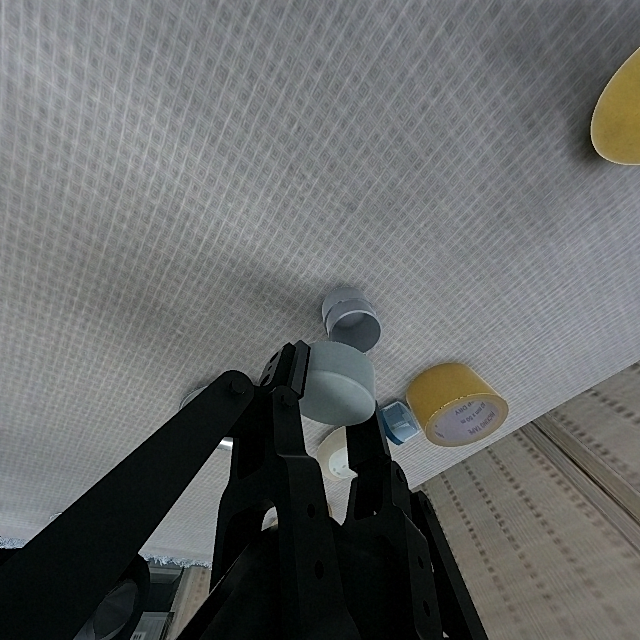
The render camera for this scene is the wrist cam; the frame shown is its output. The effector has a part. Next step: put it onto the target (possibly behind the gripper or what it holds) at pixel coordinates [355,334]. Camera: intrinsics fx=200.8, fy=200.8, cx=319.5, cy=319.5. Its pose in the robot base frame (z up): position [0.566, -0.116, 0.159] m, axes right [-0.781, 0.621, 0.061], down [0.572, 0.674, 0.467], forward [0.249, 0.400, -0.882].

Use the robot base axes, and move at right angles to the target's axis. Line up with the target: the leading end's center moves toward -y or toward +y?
+y

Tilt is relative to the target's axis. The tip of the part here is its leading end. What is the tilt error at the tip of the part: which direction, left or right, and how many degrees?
Right, 18°

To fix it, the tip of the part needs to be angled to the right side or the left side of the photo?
It needs to be angled to the left side.

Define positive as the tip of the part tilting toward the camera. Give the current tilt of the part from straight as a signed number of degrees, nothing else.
5

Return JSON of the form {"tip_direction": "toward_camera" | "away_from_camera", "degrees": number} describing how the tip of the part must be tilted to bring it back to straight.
{"tip_direction": "away_from_camera", "degrees": 5}

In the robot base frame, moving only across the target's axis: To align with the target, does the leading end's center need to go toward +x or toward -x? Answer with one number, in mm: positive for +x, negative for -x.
-18.5

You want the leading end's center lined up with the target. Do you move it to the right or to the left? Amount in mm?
22.8 mm right

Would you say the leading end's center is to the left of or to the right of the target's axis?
left

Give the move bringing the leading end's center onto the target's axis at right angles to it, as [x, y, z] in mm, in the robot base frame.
[-18.5, 15.0, 0.0]

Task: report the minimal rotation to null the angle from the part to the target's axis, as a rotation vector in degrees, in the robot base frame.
[-2, -18, 0]

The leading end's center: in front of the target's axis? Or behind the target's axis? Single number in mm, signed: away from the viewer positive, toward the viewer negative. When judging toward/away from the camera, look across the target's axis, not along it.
-6.9

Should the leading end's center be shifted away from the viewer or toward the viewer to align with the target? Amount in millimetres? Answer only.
6.9 mm away
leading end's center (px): (333, 370)
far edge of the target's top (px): (361, 355)
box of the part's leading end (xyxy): [294, 340, 375, 394]
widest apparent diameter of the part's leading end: 82 px
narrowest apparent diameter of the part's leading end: 52 px
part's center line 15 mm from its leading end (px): (329, 391)
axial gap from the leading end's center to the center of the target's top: 41.5 mm
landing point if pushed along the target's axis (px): (327, 335)
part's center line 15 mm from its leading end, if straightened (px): (336, 389)
